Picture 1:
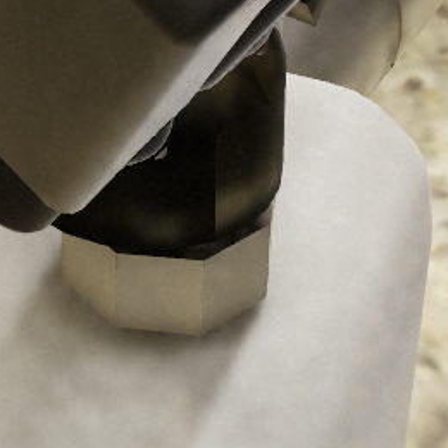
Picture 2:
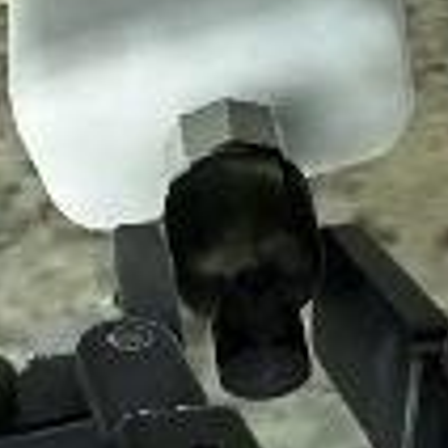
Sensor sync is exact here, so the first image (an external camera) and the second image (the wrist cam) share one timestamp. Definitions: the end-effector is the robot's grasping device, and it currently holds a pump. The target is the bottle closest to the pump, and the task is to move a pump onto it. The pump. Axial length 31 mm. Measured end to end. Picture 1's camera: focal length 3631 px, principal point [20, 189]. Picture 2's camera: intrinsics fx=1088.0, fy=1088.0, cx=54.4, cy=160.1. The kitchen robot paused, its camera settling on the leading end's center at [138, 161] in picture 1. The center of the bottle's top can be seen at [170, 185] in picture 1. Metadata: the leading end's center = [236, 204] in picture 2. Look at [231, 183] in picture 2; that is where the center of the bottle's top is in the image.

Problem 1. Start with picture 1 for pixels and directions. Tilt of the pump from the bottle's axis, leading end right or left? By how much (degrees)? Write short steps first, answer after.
Leading end at [138, 161]
10 mm back along its center line: [138, 74]
If it were straight, that would be at [140, 75]
The difference has a component of 2.1 px left
At about 11.56 px/mm, that's 2.1 / 11.56 = 0.2 mm
Its tail end leans asin(0.2 / 10) = 1° that way, so its leading end points right
Answer: Right, 1°

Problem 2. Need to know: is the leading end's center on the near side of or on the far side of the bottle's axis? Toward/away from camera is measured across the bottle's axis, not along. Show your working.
Picture 1: leading end at [138, 161], bottle at [170, 185]
Picture 2: leading end at [236, 204], bottle at [231, 183]
Let g be the gap along the axis, d the offset away from picture 1's camera, and s the offset to the right in picture 1
s ≈ -2.9 mm
In picture 1 it looks 2.0 mm out along the axis: 0.74 g + 0.68 d = 2.0
In picture 2 it looks 0.2 mm across the axis (right is positive): -0.94 d - 0.34 s = 0.2
Solving: g = 1.9 mm, d = 0.8 mm
Answer: Far side

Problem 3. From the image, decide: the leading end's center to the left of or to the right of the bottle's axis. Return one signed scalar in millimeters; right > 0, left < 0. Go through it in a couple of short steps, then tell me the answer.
Leading end at [138, 161], bottle at [170, 185]
Gap along the axis ≈ 2.0 mm
Pushed straight on, it lands at [137, 177]
Its miss has a component of 32.7 px left
Scale that way ≈ 11.29 px/mm
Offset = 32.7 / 11.29 = 2.9 mm
Answer: -2.9
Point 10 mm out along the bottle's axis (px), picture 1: [173, 100]
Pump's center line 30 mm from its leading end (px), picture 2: [264, 373]
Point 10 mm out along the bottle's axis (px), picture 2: [240, 233]
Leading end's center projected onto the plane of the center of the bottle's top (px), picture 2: [234, 194]

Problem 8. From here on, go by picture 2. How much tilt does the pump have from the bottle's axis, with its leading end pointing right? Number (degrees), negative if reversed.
+1

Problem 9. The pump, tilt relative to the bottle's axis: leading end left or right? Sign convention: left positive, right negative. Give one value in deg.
-1
